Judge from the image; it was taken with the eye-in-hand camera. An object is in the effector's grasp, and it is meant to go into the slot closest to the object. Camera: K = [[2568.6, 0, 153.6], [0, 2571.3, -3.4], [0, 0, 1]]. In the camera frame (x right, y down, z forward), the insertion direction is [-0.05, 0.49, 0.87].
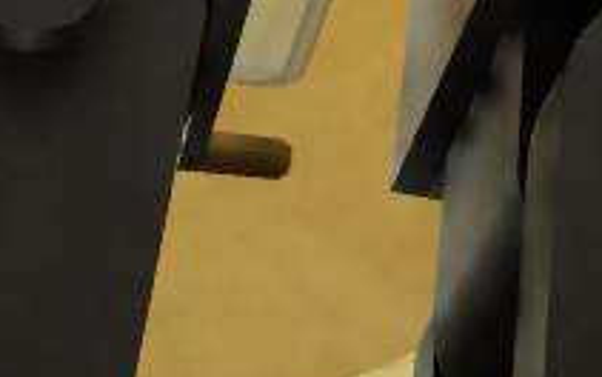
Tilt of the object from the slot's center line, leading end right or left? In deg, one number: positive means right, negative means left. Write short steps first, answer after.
Leading end at (220, 74)
10 mm back along its center line: (241, 8)
If it were straight, that would be at (231, 3)
The difference has a component of 10.8 px right
At about 15.16 px/mm, that's 10.8 / 15.16 = 0.7 mm
Its rear end leans asin(0.7 / 10) = 4° that way, so its leading end points left
Answer: -4
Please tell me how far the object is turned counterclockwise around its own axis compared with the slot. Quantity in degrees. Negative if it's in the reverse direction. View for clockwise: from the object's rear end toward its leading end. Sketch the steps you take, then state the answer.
Across its leading end, its midline runs from (167, 56) to (273, 91)
Matched to the slot, that would run from (165, 67) to (275, 81)
So it's rolled about 12° clockwise
Answer: -12
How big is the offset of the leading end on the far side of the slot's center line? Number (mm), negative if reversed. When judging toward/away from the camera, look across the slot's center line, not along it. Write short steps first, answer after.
Leading end at (220, 74), slot at (210, 151)
Gap along the axis ≈ 15.6 mm
Pushed straight in, it lands at (205, 170)
Its miss has a component of 19.7 px to the near side
Scale that way ≈ 12.04 px/mm
Offset = 19.7 / 12.04 = 1.6 mm
Answer: -1.6
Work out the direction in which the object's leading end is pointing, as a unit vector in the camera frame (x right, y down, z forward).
[-0.12, 0.46, 0.88]
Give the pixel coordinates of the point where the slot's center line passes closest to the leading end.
(226, 54)
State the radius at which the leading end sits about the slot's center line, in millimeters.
1.6 mm
